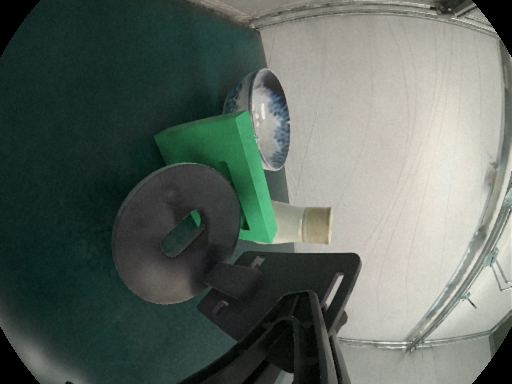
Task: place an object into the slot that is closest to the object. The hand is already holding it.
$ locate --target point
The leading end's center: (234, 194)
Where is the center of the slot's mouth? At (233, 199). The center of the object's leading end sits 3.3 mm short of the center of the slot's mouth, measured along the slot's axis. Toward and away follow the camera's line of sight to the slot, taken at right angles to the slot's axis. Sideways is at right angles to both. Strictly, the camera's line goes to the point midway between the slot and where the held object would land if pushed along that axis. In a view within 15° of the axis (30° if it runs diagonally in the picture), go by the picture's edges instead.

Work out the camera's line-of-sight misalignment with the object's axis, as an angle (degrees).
59.6°
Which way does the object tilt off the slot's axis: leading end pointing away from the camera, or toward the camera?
toward
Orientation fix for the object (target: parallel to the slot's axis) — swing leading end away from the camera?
yes
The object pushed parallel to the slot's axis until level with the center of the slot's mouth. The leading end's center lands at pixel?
(236, 191)
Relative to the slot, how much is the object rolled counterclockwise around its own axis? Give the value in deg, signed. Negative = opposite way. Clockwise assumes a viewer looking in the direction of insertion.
-0.7
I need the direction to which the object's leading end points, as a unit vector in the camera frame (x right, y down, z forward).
[0.57, -0.58, 0.58]
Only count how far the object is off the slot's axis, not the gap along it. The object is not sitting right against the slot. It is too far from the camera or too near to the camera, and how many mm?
Too near to the camera, by 8.8 mm.
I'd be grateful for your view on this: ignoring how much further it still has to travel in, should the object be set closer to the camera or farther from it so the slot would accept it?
farther
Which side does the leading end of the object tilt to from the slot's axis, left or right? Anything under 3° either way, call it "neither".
right
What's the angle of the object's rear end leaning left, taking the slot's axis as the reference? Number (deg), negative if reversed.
9.2
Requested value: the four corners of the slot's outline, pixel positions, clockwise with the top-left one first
(213, 161), (225, 160), (250, 230), (239, 229)
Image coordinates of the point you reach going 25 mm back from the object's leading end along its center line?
(208, 218)
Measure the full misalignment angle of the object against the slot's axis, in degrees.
14.4°
